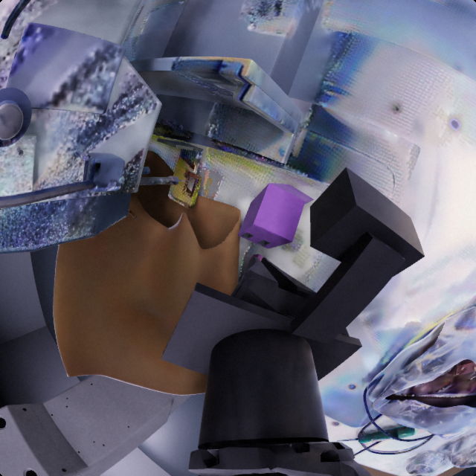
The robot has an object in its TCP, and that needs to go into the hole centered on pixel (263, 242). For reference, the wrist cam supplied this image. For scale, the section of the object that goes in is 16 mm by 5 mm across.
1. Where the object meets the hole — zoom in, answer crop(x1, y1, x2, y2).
crop(220, 180, 320, 280)
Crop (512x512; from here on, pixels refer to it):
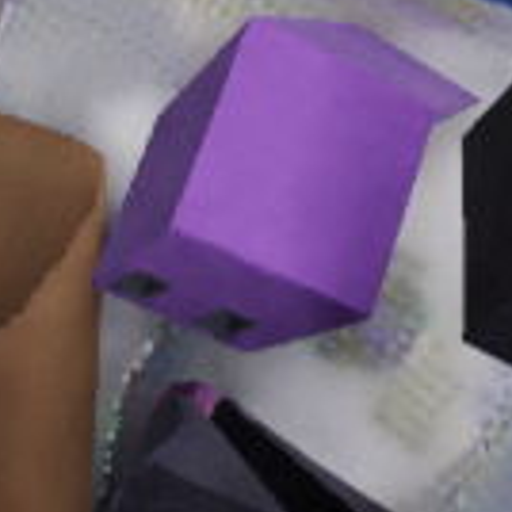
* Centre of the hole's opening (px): (224, 323)
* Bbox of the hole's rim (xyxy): [194, 310, 255, 335]
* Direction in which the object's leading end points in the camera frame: [0.36, -0.91, 0.21]
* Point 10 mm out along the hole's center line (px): (204, 376)
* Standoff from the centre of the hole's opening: 10.9 mm
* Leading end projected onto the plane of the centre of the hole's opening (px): (212, 330)
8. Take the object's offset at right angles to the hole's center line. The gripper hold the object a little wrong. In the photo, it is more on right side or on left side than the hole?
Left side
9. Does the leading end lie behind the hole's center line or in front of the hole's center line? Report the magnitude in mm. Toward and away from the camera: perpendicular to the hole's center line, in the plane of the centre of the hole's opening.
Can't tell exactly from this view: somewhere between 1.0 mm in front and 11.0 mm behind. I'd look again from closer, or from another side.
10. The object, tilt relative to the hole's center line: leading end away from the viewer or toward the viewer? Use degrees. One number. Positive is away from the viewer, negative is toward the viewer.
0
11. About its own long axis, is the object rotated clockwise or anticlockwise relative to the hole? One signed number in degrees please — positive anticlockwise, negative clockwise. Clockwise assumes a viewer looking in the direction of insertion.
-8
